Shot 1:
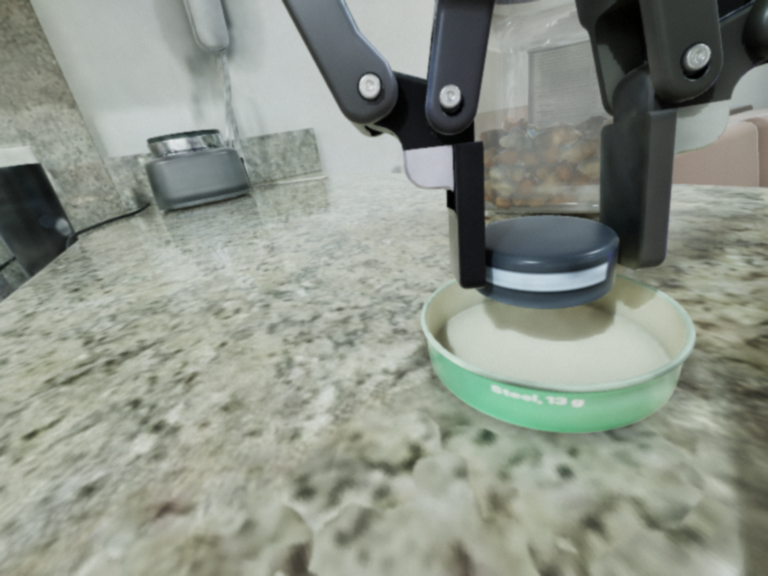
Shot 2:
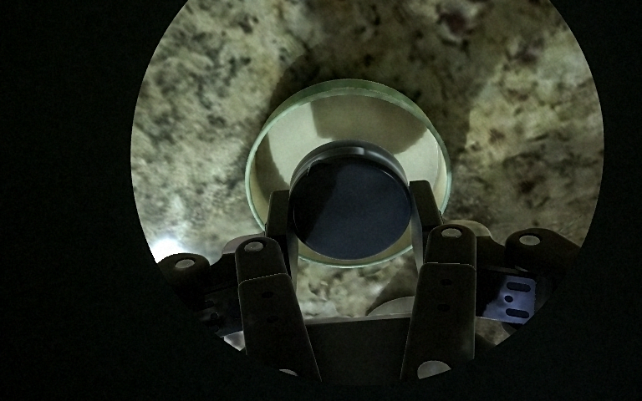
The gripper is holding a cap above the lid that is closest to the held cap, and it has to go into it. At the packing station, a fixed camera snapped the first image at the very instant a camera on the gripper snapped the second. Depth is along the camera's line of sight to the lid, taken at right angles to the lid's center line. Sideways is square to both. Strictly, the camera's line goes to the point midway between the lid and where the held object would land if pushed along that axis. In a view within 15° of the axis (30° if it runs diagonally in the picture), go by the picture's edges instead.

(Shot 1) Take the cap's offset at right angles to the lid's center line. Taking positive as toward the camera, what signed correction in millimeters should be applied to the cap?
+3.7 mm
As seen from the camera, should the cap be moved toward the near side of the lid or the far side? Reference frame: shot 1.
near
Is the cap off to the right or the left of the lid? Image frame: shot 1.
It's off to the left.
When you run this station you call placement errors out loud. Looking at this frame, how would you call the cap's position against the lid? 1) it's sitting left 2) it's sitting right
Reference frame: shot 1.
1
